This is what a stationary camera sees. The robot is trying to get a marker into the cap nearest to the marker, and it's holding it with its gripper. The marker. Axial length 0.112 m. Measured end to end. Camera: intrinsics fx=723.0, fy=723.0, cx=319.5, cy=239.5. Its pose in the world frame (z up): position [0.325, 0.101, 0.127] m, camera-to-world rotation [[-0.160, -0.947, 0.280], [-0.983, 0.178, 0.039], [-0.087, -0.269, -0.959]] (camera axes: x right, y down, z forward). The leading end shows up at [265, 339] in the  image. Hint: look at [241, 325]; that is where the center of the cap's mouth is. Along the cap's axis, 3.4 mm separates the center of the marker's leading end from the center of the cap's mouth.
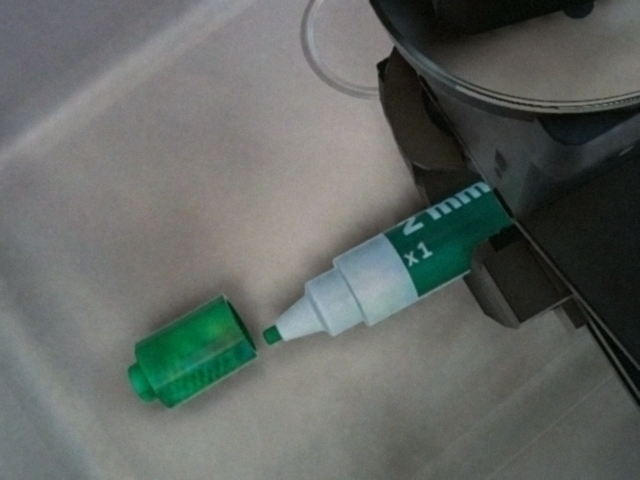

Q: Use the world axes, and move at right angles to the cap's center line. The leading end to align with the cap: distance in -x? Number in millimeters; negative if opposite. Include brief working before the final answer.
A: Move down in the image ≈ -5.4 mm, along [-0.91, -0.35, -0.21]
Move away from the camera ≈ 4.4 mm, along [0.20, 0.08, -0.98]
x: -5.4 × -0.91 + 4.4 × 0.2 = 5.8 mm
So: -5.8
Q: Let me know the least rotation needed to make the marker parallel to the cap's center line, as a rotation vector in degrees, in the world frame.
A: [-1, 0, 2]
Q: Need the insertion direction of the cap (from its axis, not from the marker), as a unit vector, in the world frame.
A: [-0.35, 0.94, 0.00]
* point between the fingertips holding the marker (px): [498, 218]
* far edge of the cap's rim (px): [244, 324]
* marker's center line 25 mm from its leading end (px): [362, 286]
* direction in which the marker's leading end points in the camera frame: [-0.88, 0.47, -0.06]
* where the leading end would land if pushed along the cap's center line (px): [252, 346]
